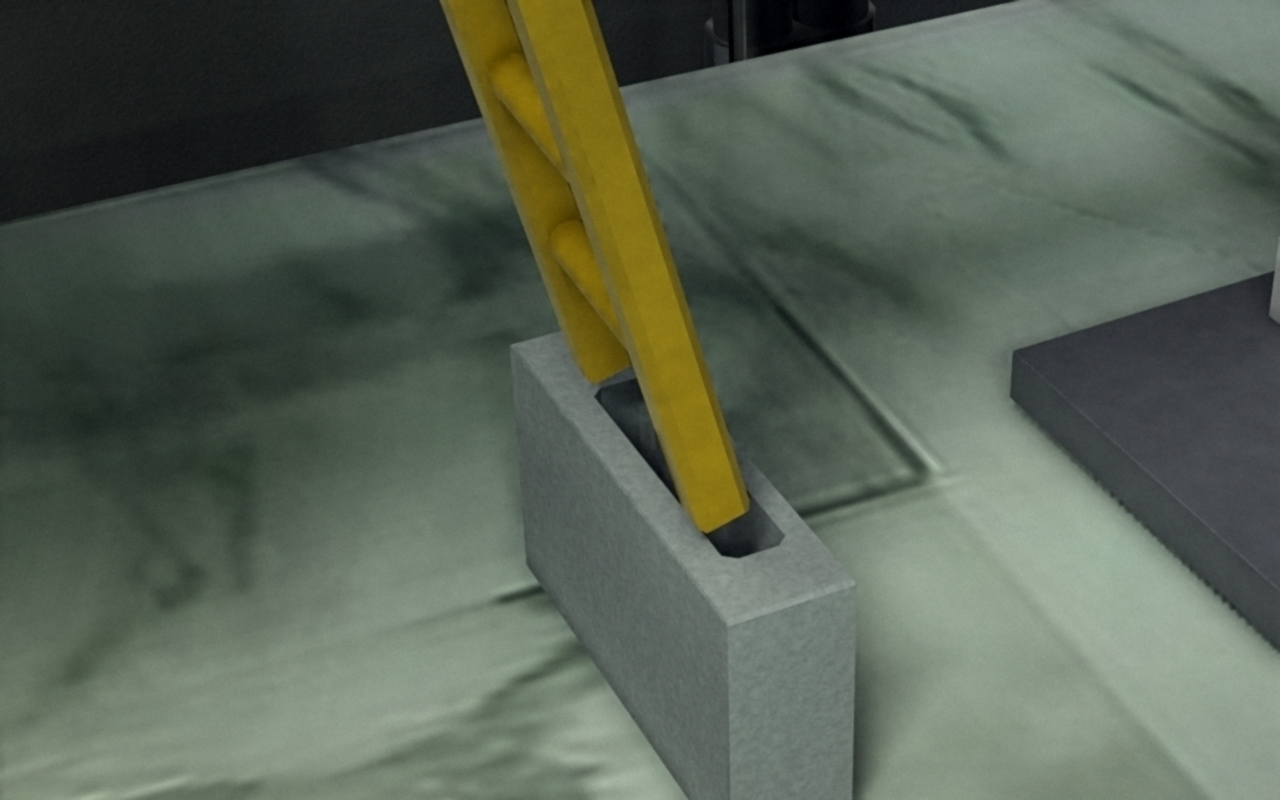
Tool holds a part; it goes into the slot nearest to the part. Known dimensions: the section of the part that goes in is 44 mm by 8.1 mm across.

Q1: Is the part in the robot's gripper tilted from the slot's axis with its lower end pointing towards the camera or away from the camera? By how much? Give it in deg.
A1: Away, 10 degrees
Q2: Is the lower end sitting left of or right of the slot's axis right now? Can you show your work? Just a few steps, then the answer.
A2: Lower end at [660, 435], slot at [685, 463]
Gap along the axis ≈ 4.5 mm
Pushed straight in, it lands at [661, 461]
Its miss has a component of 24.5 px left
Scale that way ≈ 7.05 px/mm
Offset = 24.5 / 7.05 = 3.5 mm
=> Left
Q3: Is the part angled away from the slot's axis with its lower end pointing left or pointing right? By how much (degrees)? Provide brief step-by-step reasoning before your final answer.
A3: Lower end at [660, 435]
50 mm back along its center line: [569, 169]
If it were straight, that would be at [649, 121]
The difference has a component of 80.8 px left
At about 7.8 px/mm, that's 80.8 / 7.8 = 10.4 mm
Its top leans asin(10.4 / 50) = 12° that way, so its lower end points right
=> Right, 12 degrees
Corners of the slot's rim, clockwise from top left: [589, 391], [649, 374], [790, 541], [726, 562]
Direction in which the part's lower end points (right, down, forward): [0.24, 0.69, 0.69]
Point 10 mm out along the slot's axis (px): [684, 405]
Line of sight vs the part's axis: 46 degrees
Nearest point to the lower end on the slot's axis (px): [684, 437]
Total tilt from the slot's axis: 16 degrees
